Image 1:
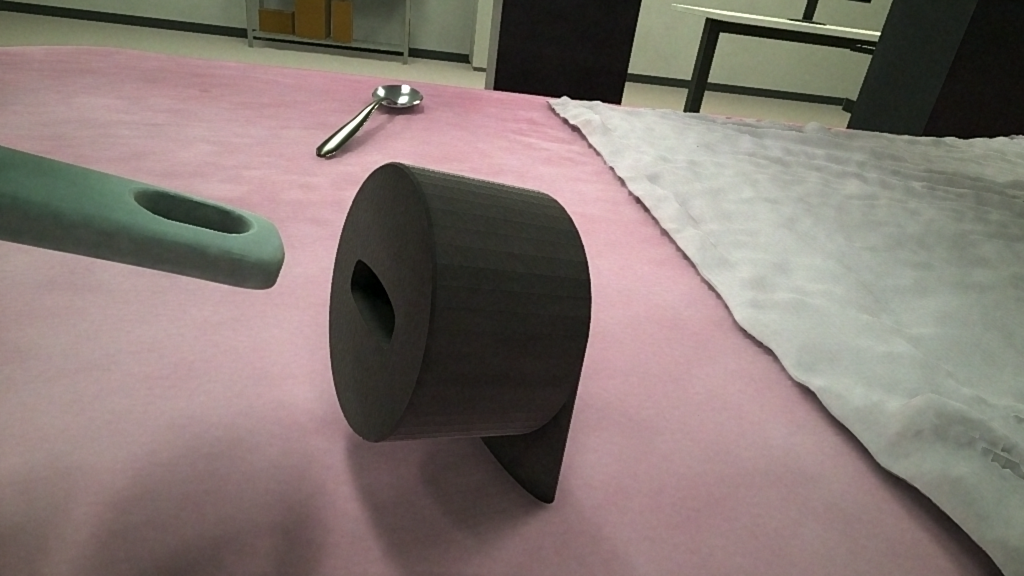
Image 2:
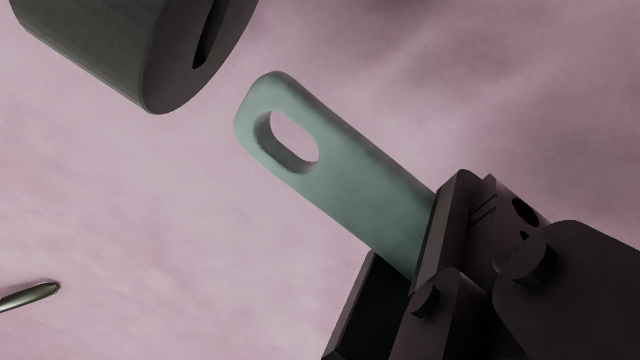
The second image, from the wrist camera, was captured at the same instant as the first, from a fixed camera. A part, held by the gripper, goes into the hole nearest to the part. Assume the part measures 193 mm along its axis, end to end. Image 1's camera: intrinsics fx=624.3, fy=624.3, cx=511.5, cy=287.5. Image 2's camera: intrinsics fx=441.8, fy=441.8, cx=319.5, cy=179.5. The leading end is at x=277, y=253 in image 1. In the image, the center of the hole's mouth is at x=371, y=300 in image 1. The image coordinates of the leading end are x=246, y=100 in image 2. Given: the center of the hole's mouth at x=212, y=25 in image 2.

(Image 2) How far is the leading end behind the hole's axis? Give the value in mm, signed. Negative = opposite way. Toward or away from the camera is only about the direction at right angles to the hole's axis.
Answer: 3.0

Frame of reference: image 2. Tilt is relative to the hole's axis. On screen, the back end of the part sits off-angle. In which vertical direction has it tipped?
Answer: Down

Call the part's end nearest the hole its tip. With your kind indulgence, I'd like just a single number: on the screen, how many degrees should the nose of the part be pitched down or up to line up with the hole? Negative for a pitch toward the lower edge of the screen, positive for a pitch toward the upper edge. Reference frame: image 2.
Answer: -4°

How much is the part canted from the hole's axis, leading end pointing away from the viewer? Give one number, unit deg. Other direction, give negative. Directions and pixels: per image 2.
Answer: 8

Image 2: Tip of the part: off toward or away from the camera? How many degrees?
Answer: Away, 8°
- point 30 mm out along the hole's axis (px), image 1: x=176, y=286
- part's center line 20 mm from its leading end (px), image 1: x=146, y=222
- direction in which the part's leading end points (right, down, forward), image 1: [0.77, 0.21, 0.60]
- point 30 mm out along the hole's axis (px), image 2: x=324, y=101
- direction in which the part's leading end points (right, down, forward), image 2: [-0.78, -0.62, 0.08]
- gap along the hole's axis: 14.5 mm
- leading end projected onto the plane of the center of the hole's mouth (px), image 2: x=193, y=65
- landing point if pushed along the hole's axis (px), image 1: x=359, y=262
